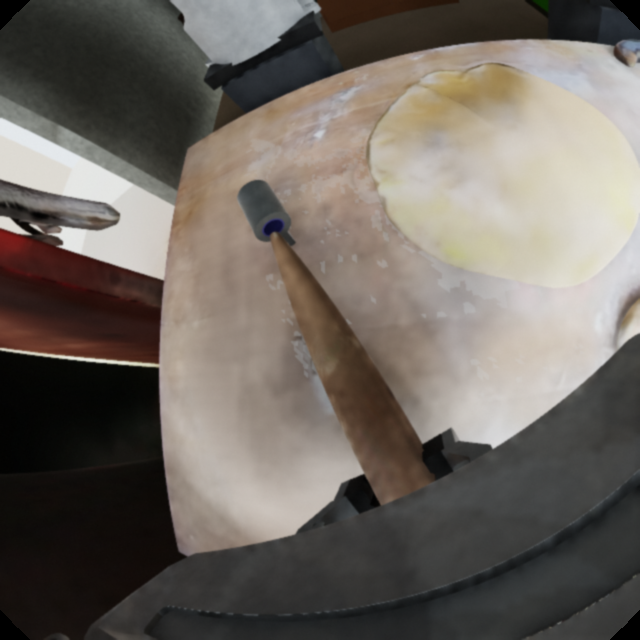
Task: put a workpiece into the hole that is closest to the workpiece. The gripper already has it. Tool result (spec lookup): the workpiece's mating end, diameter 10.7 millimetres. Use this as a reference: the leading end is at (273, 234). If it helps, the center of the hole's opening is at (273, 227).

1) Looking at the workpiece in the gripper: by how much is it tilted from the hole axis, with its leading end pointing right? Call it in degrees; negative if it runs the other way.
1

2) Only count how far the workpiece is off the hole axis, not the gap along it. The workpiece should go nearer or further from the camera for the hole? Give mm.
Nearer, 2 mm.

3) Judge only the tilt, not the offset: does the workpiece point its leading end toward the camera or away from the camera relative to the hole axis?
away

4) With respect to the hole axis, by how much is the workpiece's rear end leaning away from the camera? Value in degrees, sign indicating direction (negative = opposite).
-3
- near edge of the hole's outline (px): (270, 221)
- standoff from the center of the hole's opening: 3 mm
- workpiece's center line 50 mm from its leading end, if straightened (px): (310, 298)
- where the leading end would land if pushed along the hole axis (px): (272, 231)
